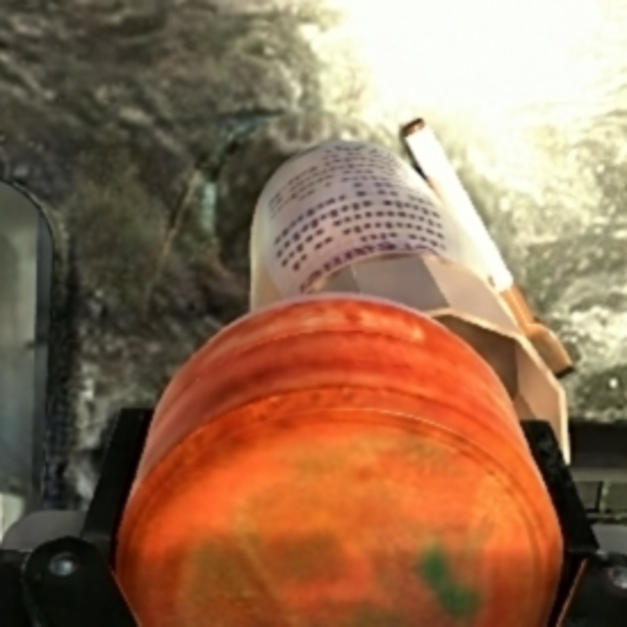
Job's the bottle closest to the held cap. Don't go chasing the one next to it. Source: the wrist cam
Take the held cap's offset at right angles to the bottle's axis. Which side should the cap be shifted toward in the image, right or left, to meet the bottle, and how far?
Right, 17.6 mm

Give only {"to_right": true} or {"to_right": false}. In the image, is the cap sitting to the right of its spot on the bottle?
{"to_right": false}

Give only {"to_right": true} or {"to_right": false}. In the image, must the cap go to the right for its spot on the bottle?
{"to_right": true}

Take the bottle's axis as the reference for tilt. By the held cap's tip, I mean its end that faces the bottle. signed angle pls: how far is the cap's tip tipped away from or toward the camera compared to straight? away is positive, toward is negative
-7°

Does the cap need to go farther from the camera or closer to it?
Farther from the camera, by 14.8 mm.

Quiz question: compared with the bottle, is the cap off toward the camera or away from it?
Toward it

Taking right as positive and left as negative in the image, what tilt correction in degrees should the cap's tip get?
-5°

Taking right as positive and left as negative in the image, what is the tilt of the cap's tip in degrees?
5°
